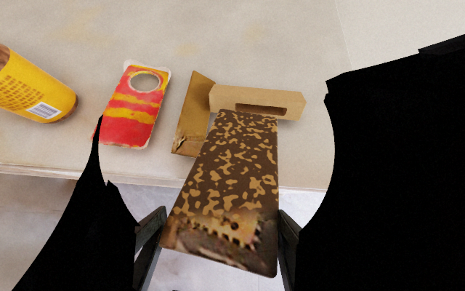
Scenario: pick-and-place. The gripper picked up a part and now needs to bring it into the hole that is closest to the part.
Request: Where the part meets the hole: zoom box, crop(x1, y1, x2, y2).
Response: crop(110, 51, 350, 291)
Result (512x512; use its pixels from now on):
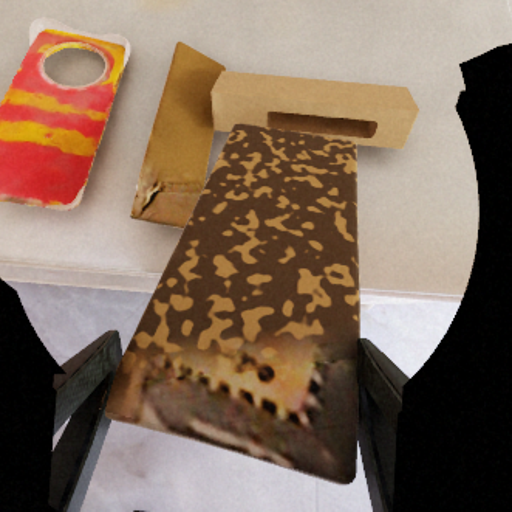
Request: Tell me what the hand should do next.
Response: Swing the part's rear end 6 degrees right and 3 degrees towards the camera, pivoting on its leading end. Shift the part 17 mm right and 8 mm away from the camera. Then guide it straight in.
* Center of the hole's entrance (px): (319, 124)
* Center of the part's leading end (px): (294, 137)
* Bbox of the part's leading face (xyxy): [235, 120, 357, 154]
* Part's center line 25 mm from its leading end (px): (288, 162)
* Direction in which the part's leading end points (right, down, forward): [0.21, -0.72, 0.66]
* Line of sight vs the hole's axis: 29 degrees
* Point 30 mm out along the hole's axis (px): (320, 148)
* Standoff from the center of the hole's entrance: 29 mm
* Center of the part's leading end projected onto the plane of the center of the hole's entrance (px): (295, 115)
